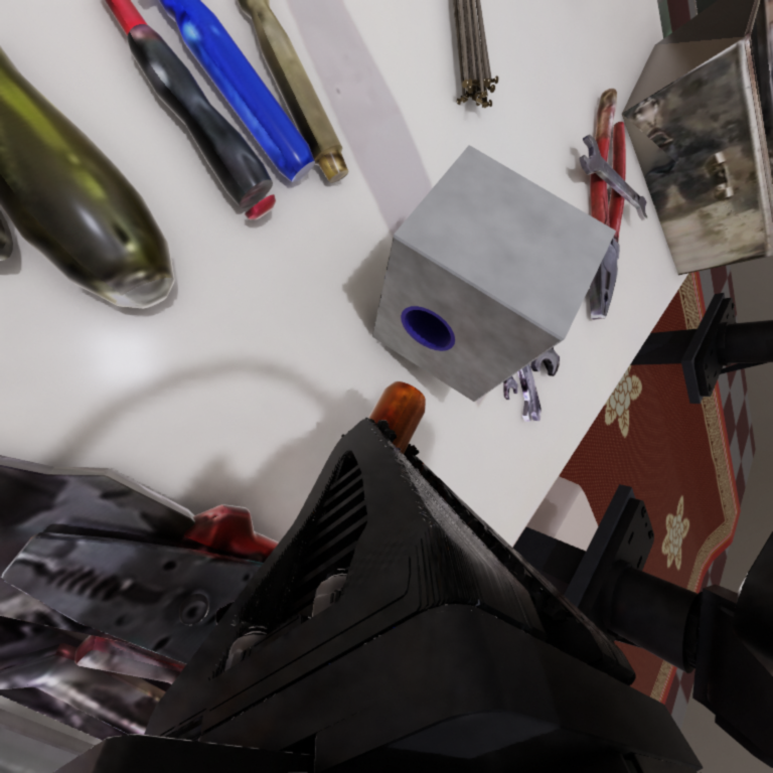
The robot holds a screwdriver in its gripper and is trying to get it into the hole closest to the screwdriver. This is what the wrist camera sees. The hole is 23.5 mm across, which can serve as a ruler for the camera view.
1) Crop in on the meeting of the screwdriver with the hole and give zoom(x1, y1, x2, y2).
zoom(350, 270, 530, 450)
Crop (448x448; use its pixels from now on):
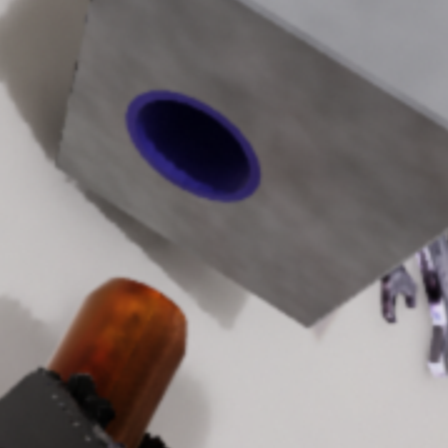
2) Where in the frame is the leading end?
(144, 305)
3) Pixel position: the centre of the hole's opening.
(191, 149)
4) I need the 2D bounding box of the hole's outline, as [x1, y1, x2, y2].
[135, 99, 250, 194]
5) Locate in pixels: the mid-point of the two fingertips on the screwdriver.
(59, 431)
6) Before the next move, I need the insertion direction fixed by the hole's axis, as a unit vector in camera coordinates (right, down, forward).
[0.53, -0.78, 0.34]
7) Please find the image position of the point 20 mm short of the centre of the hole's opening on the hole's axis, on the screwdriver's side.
(133, 235)
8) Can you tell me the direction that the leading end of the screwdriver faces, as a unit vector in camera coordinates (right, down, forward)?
[0.45, -0.81, 0.38]
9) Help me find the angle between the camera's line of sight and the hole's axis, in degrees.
58°
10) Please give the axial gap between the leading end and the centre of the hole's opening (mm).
32.7 mm
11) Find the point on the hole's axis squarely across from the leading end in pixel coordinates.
(93, 294)
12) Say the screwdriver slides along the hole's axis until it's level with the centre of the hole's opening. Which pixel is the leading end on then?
(244, 151)
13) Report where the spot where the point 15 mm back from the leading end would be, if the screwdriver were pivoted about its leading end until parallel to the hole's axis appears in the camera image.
(92, 385)
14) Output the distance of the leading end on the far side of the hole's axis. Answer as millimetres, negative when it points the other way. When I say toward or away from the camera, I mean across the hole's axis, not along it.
-8.6
